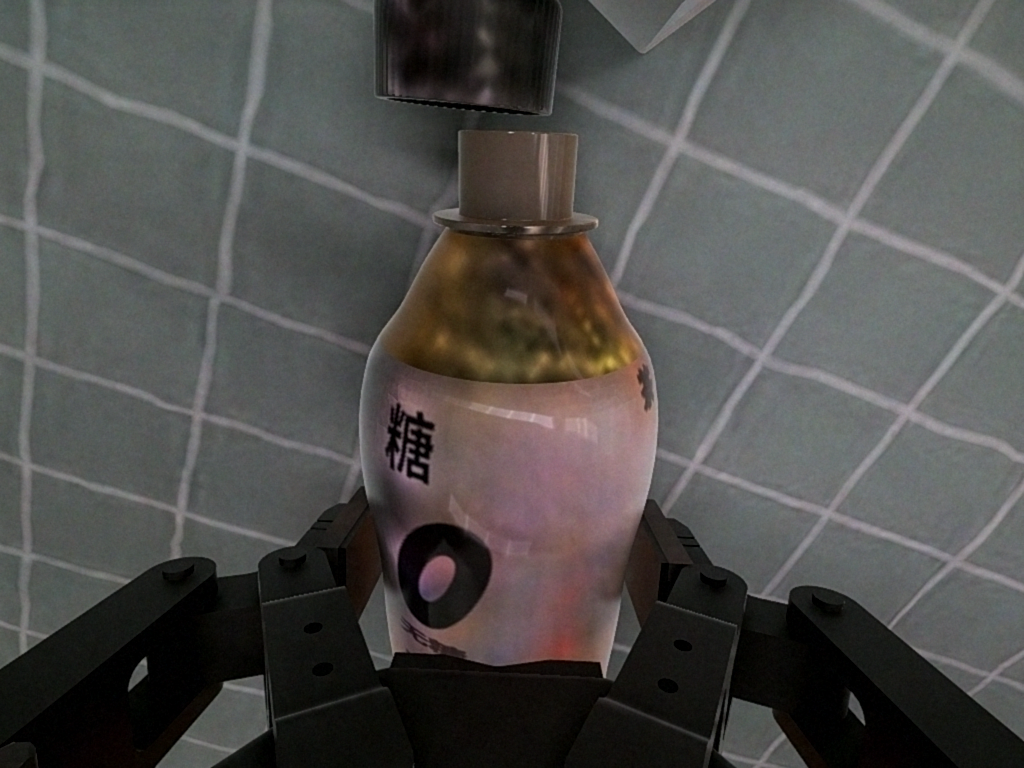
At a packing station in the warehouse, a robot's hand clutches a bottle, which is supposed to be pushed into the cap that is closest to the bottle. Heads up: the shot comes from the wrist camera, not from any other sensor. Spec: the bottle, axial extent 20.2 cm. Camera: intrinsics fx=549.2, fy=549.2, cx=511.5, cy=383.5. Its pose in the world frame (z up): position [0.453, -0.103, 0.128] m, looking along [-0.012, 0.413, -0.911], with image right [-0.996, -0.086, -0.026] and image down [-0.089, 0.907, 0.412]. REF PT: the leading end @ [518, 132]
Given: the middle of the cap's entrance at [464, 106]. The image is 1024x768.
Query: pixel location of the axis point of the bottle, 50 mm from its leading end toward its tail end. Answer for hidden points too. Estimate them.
[511, 382]
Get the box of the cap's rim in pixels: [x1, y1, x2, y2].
[386, 98, 539, 114]
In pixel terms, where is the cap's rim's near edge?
[460, 103]
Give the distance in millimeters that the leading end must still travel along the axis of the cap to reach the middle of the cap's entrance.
3 mm
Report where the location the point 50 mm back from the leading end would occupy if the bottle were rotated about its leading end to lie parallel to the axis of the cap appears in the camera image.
[498, 379]
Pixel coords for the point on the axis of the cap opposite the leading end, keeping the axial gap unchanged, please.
[463, 127]
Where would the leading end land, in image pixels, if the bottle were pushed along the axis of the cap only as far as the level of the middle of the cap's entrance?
[520, 111]
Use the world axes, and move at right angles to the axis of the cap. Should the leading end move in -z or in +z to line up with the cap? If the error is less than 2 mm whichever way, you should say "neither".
neither
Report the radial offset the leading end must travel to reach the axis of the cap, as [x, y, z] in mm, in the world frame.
[10.2, 0.0, 0.2]
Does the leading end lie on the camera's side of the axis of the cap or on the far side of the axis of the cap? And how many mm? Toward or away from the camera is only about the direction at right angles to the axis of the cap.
Unclear from this view: somewhere between 7 mm to the camera's side and 6 mm to the far side. I'd look again from closer, or from another side.
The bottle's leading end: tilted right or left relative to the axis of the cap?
left
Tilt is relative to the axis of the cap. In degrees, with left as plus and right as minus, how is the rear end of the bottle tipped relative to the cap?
-3°
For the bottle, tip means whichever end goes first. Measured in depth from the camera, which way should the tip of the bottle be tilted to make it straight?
Toward the camera
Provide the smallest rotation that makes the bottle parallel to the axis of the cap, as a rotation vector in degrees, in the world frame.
[-1, 0, -3]
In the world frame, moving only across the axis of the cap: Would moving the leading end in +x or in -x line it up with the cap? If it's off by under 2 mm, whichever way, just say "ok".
+x
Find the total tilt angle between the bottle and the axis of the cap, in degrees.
4 deg
